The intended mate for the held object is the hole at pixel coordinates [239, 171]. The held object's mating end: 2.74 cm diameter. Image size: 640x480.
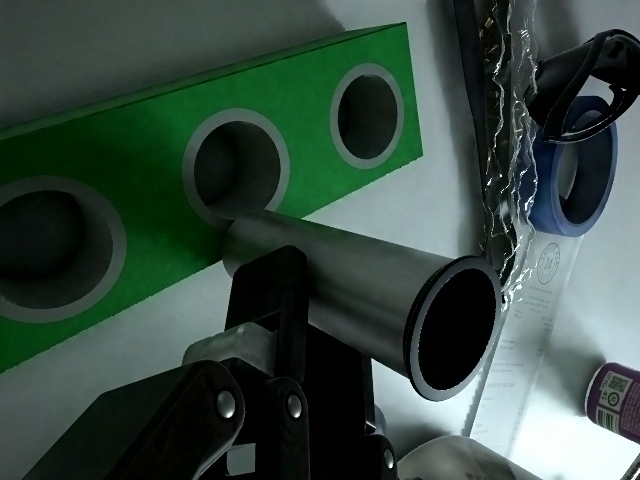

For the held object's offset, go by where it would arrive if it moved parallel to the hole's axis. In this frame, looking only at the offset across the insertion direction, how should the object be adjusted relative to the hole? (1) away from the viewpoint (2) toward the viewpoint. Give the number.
2
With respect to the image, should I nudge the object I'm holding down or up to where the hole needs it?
up
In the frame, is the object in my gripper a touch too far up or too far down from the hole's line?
down
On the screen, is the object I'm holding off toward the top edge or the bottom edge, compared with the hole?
bottom
